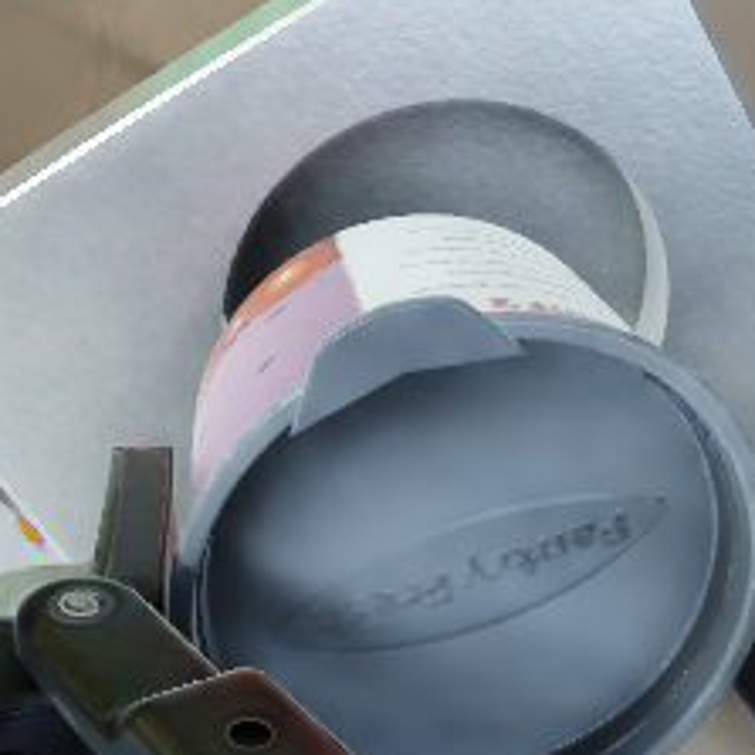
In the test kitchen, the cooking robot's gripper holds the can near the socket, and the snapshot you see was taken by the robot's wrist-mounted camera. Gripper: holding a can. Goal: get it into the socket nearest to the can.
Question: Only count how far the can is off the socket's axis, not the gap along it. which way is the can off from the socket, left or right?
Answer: left
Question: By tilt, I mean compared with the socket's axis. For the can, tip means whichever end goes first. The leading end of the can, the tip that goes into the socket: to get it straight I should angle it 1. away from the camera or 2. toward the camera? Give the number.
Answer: 2
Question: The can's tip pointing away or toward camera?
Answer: away
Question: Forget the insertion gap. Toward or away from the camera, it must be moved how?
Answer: Toward the camera
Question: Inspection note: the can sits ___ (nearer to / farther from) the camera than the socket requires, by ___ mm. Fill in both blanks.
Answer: Farther from, 10 mm
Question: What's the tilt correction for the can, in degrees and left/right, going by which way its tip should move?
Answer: 3° right
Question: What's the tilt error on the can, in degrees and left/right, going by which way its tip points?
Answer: 3° left
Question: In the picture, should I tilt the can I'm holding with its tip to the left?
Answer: No
